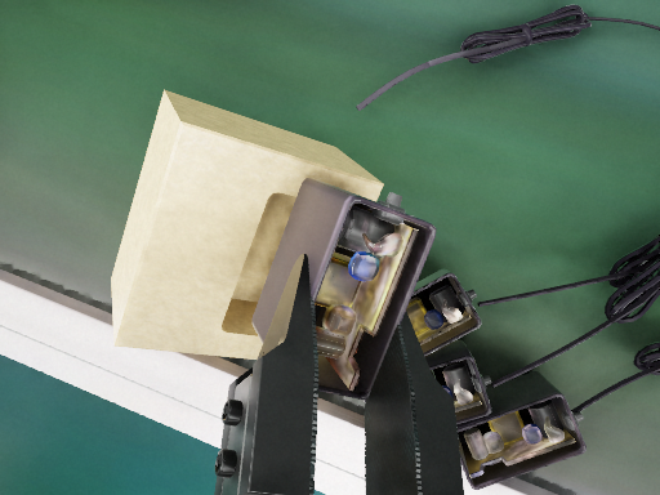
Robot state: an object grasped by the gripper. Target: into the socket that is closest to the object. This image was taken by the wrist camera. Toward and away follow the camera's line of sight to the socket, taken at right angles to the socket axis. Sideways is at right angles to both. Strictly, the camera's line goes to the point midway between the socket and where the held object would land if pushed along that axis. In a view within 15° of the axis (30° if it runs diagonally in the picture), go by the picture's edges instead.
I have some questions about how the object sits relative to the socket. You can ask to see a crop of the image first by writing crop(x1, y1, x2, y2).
crop(100, 60, 500, 460)
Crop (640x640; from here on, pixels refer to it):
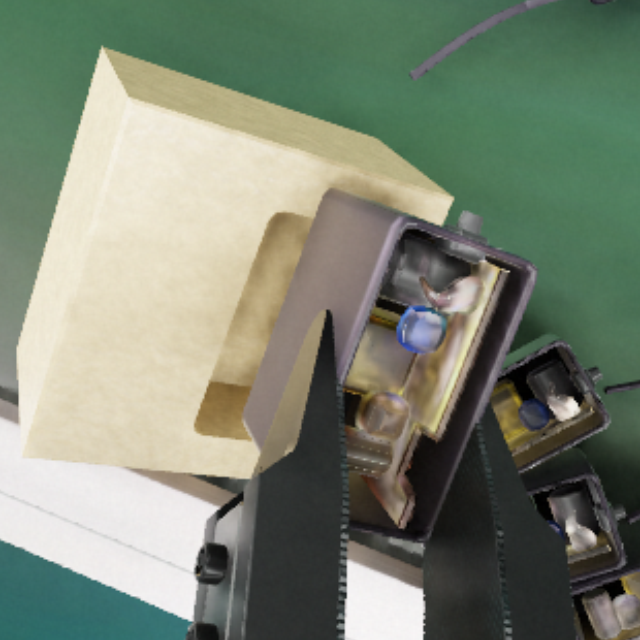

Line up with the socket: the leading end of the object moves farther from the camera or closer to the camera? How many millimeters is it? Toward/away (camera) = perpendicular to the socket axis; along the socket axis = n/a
2.7 mm farther

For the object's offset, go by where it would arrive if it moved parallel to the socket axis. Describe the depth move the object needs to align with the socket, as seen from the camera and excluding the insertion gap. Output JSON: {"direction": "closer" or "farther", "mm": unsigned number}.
{"direction": "farther", "mm": 2.7}

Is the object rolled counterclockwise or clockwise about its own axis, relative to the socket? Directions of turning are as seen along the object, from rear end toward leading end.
clockwise

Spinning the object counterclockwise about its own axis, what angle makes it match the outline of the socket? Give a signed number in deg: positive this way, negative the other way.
+3

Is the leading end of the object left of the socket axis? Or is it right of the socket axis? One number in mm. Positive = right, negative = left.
+9.6

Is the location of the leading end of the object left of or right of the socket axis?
right

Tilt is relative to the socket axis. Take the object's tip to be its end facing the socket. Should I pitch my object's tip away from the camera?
No.

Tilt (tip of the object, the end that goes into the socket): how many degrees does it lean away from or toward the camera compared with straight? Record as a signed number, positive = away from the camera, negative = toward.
13°
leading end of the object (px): [340, 322]
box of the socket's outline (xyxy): [189, 207, 399, 448]
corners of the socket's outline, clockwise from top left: [273, 207], [399, 241], [311, 448], [189, 434]
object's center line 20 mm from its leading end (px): [374, 352]
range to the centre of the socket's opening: 17.5 cm
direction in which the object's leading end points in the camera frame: [-0.33, -0.23, 0.92]
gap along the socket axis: 8.6 mm
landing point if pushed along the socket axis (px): [326, 303]
